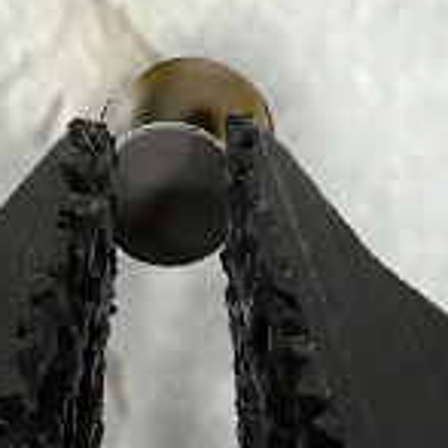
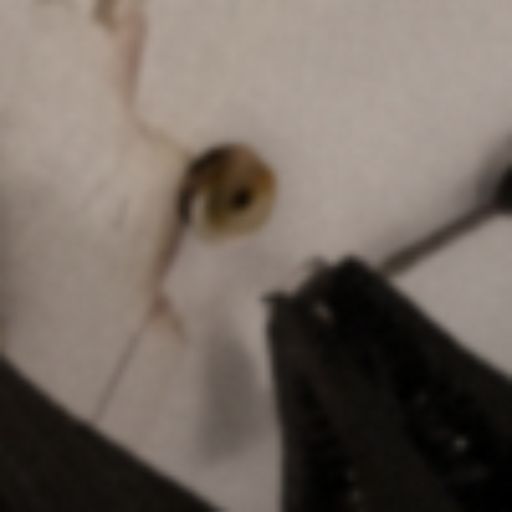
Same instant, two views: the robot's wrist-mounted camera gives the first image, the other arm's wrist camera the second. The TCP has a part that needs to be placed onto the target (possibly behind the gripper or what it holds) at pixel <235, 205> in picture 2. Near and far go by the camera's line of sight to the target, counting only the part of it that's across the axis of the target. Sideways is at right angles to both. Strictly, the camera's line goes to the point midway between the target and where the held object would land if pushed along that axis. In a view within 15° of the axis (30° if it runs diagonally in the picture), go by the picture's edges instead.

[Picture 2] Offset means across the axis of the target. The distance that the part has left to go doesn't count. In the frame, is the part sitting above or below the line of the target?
Below
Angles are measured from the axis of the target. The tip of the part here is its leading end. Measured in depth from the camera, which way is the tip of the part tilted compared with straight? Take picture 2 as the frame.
Toward the camera
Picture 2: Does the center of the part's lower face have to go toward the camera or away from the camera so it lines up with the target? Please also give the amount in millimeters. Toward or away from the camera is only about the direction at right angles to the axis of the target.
toward, 9 mm
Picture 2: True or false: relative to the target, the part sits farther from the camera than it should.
True
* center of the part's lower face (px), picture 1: (169, 190)
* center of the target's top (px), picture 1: (188, 134)
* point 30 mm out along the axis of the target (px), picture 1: (131, 117)
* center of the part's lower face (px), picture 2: (298, 285)
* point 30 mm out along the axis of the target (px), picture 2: (295, 274)
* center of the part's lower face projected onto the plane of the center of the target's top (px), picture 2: (249, 228)
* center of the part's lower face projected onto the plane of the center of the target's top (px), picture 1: (210, 190)
